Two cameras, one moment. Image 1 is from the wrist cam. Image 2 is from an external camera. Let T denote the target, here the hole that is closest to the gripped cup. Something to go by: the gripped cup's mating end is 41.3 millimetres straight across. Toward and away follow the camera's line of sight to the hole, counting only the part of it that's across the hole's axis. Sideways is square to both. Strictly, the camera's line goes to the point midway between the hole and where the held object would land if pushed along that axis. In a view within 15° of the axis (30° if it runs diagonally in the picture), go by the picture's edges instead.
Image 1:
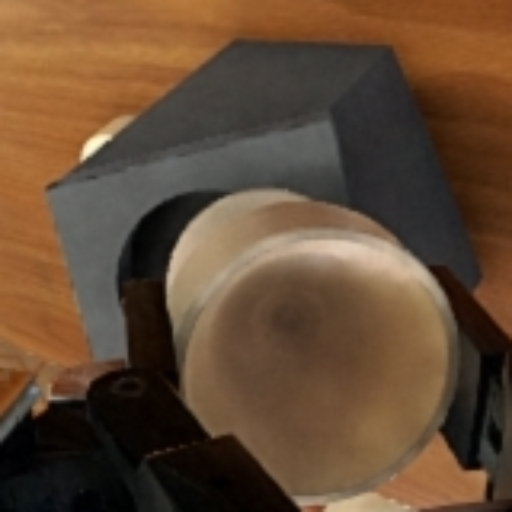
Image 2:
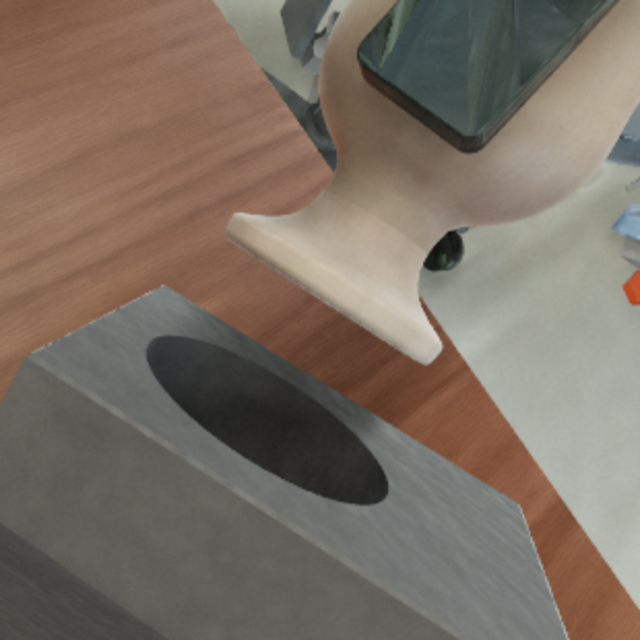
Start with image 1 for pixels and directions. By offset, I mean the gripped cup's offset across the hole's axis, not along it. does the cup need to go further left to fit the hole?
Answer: yes
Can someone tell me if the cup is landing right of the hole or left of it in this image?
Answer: It's landing right of it.
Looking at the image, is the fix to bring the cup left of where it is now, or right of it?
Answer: The fix is to bring it left.
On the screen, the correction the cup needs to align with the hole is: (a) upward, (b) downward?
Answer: (b) downward
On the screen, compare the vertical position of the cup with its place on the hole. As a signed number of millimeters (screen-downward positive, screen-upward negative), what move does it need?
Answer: +5.7 mm
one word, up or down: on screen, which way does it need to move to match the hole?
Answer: down
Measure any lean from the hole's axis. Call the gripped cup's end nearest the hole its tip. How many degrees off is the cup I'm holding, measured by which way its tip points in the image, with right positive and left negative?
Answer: -10°
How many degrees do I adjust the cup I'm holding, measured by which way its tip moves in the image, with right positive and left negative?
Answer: 10°
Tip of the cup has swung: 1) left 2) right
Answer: 1
